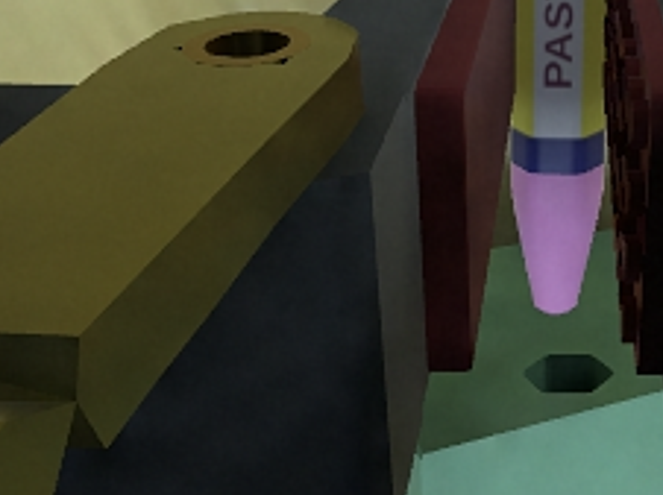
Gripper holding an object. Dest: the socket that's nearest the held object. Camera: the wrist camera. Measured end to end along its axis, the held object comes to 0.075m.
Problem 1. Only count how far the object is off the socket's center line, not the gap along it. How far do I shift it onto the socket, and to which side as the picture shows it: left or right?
2 mm to the right
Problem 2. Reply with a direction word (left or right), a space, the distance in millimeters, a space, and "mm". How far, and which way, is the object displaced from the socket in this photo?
left 2 mm
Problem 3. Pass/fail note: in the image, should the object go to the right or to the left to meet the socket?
To the right
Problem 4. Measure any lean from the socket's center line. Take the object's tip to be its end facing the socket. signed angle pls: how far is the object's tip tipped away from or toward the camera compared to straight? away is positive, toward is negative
+3°
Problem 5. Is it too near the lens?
Yes
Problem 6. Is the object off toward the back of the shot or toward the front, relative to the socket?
Toward the front
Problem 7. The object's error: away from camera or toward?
Toward the camera.
